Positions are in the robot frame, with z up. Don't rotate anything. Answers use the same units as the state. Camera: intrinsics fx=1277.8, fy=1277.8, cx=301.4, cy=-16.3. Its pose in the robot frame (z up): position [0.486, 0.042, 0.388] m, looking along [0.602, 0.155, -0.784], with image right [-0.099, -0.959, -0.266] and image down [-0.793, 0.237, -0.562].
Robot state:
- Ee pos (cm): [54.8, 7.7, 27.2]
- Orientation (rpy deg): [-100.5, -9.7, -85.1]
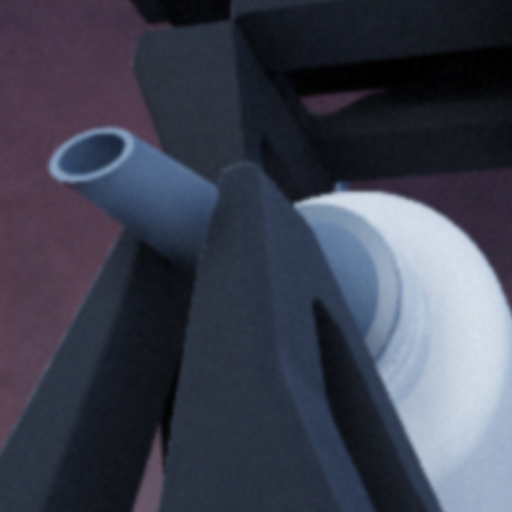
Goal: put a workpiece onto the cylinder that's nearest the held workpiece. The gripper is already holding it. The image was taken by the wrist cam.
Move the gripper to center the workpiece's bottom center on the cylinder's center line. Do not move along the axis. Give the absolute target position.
[55.1, 7.8, 27.2]
